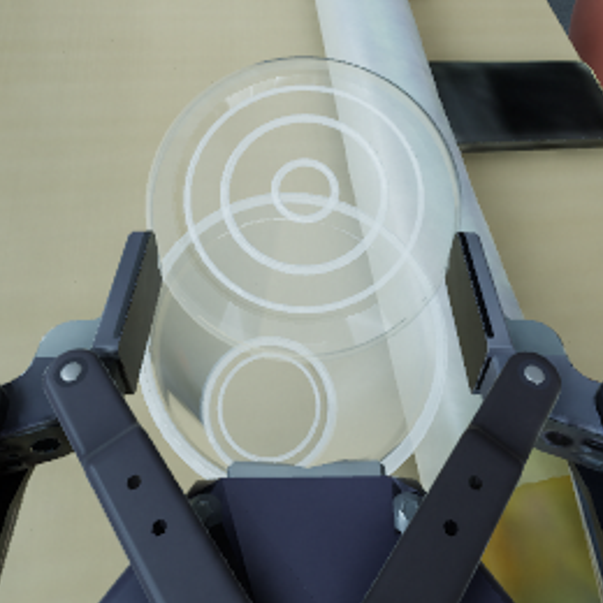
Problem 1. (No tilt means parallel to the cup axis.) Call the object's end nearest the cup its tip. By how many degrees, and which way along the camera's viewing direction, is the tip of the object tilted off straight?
13.6° away from the camera
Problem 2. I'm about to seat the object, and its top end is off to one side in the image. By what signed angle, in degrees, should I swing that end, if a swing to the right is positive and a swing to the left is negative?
3.3°
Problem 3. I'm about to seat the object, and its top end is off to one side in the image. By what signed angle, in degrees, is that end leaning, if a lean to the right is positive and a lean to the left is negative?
-3.3°
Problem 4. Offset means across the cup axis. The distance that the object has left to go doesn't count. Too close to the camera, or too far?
Too far.
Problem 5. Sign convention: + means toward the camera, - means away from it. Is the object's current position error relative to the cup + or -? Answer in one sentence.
The error is -.
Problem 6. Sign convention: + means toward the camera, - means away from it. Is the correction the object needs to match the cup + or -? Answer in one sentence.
The correction is +.
